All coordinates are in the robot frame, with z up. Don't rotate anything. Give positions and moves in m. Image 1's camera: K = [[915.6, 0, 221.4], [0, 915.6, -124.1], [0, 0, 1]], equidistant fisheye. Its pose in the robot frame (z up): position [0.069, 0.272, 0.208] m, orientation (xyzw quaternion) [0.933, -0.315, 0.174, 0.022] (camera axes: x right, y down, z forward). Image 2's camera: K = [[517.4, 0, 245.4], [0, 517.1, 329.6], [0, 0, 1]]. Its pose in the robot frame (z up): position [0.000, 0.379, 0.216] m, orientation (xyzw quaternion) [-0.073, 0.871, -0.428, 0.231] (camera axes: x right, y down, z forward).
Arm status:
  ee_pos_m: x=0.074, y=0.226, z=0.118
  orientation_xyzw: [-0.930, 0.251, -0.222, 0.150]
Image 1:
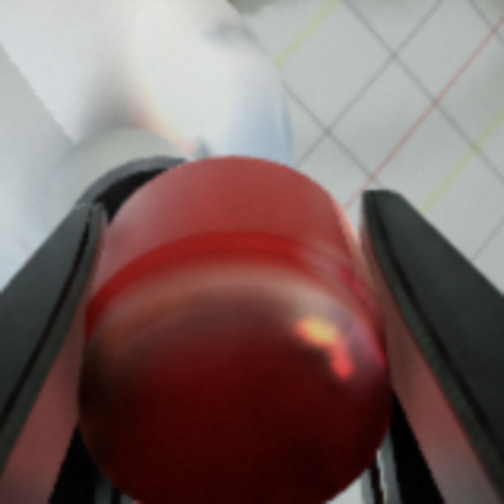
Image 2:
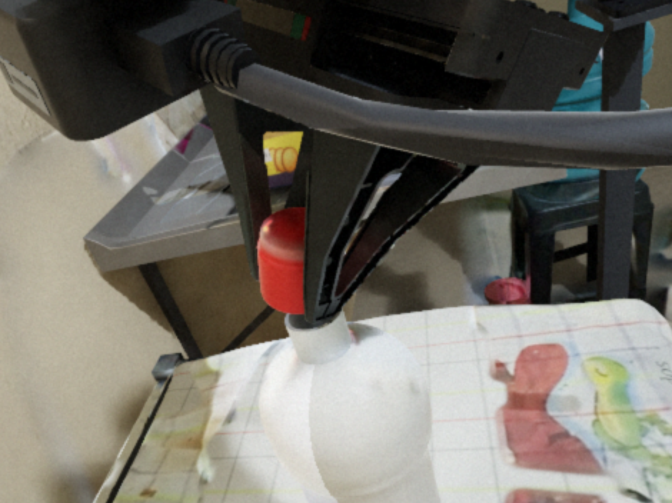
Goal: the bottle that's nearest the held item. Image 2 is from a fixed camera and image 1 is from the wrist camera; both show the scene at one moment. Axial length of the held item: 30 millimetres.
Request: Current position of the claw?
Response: x=0.074, y=0.226, z=0.118
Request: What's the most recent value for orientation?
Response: [-0.930, 0.251, -0.222, 0.150]
